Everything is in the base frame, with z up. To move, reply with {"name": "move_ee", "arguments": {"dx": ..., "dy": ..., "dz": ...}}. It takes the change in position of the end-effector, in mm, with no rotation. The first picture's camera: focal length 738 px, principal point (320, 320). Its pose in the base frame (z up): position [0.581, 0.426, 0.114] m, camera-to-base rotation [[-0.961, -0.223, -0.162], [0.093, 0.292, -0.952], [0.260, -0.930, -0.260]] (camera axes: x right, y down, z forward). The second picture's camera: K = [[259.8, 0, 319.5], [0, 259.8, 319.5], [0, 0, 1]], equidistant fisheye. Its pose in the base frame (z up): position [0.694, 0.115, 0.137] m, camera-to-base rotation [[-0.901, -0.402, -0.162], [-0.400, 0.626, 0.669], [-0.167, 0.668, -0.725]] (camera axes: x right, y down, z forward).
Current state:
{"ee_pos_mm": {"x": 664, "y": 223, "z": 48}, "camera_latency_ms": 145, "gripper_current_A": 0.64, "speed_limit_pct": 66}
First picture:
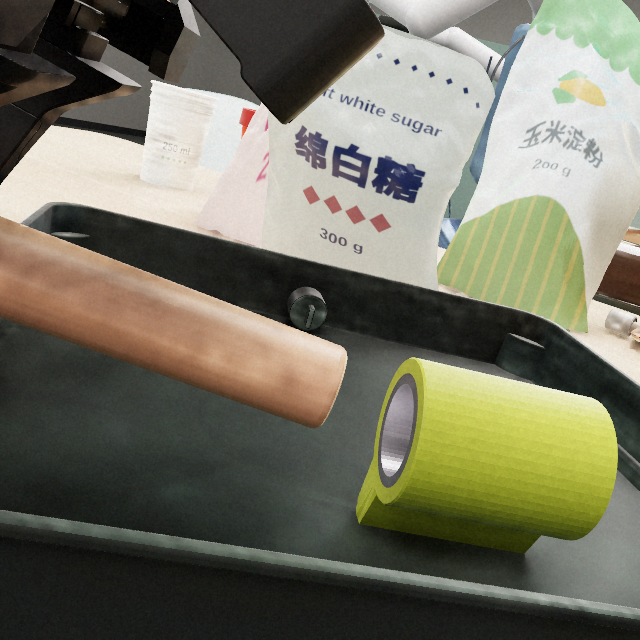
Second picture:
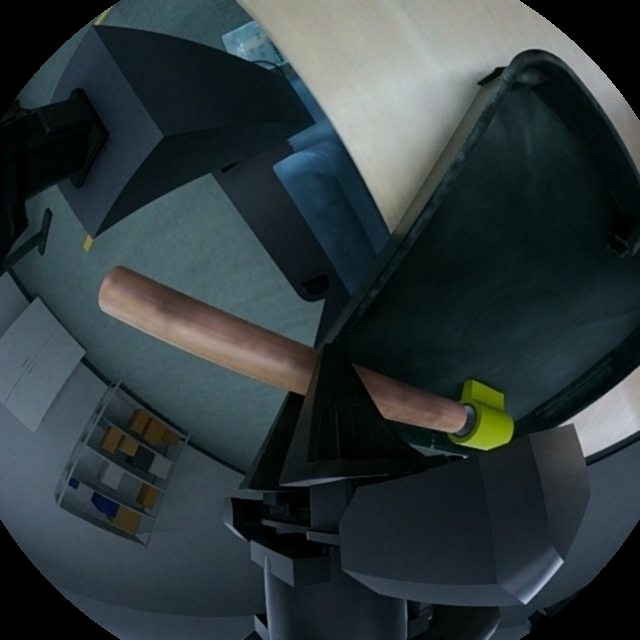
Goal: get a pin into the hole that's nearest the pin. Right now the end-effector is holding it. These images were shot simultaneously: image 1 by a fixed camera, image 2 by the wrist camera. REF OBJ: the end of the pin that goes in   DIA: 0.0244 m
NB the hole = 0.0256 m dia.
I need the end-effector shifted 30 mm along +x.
{"name": "move_ee", "arguments": {"dx": 30, "dy": 0, "dz": 0}}
